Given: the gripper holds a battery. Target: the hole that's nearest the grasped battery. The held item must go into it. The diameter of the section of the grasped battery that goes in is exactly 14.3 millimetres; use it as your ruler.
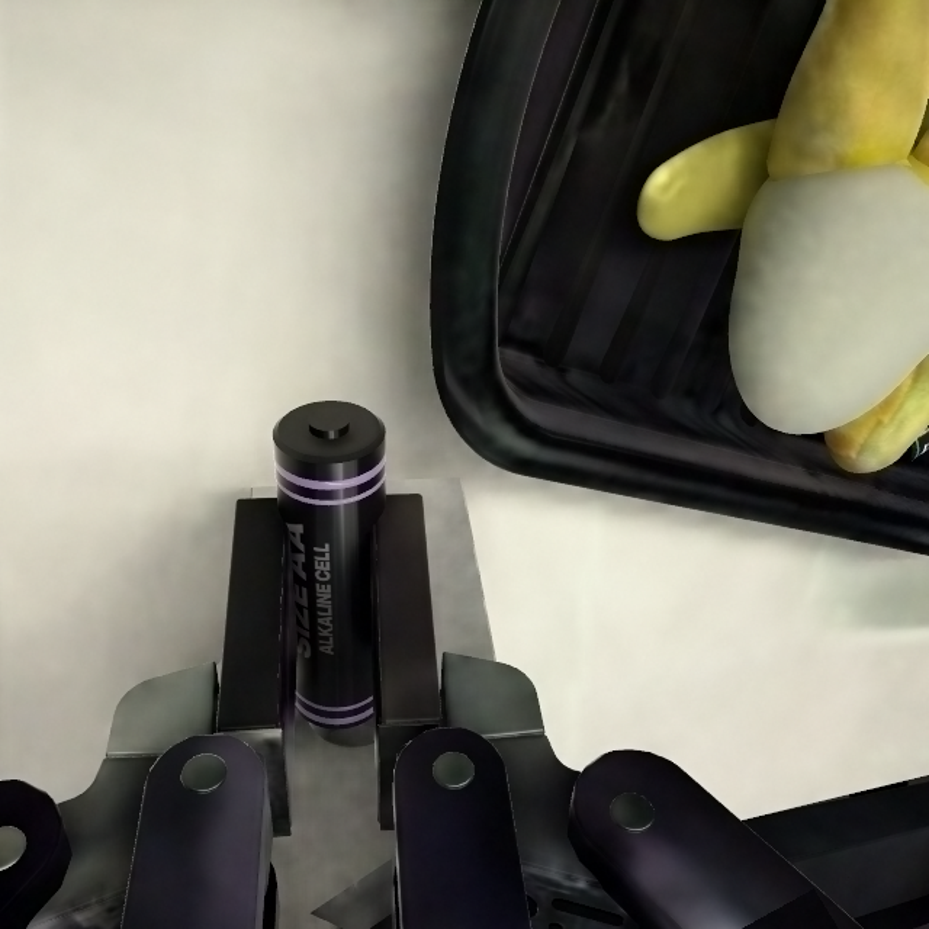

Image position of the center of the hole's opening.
(354, 705)
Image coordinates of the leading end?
(339, 695)
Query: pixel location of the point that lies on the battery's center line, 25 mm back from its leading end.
(334, 572)
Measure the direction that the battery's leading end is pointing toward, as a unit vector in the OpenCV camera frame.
[-0.04, 0.81, 0.58]
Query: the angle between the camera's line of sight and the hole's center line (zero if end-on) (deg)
35.8
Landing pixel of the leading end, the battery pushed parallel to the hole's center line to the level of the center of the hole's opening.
(340, 705)
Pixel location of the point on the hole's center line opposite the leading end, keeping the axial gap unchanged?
(354, 695)
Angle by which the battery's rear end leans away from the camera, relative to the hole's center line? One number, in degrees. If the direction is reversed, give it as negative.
5.8
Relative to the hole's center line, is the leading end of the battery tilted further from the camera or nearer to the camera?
nearer
